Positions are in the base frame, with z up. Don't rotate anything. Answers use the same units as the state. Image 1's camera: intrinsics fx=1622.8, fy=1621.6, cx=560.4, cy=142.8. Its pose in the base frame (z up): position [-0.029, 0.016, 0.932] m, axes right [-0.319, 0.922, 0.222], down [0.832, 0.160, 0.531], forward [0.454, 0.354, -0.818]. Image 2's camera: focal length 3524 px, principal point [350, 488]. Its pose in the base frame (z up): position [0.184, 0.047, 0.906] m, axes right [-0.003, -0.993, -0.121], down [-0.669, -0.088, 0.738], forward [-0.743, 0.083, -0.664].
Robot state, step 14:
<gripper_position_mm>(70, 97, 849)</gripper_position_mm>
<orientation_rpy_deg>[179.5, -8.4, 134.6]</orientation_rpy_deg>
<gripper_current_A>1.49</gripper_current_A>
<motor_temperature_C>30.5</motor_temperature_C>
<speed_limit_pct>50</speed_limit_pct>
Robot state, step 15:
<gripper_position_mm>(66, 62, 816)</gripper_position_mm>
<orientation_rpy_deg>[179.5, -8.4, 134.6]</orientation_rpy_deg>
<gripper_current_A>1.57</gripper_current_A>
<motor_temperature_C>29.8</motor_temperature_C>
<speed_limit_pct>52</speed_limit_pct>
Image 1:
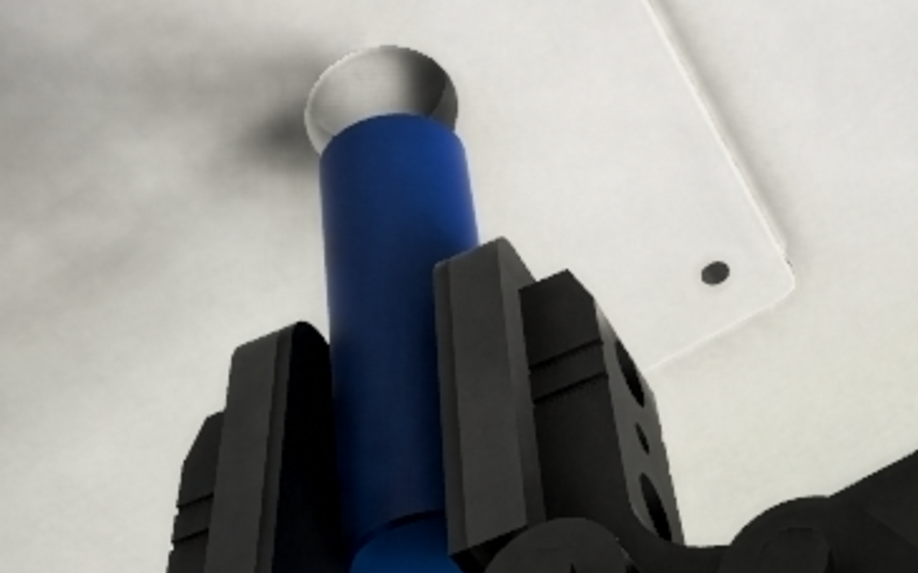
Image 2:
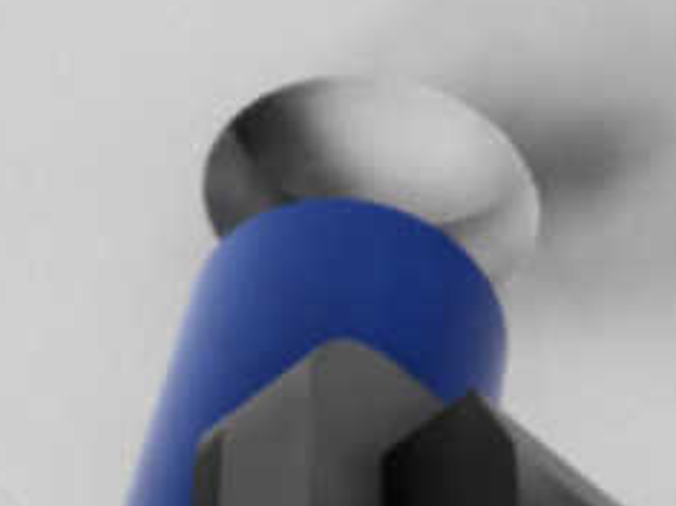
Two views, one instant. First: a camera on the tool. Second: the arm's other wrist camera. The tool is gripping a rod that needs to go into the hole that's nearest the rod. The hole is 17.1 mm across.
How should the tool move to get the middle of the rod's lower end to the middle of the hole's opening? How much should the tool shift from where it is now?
(0, 0, -10)
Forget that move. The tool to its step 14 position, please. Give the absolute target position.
(70, 97, 849)
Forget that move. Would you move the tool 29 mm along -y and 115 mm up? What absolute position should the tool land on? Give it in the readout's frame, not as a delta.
(66, 33, 931)
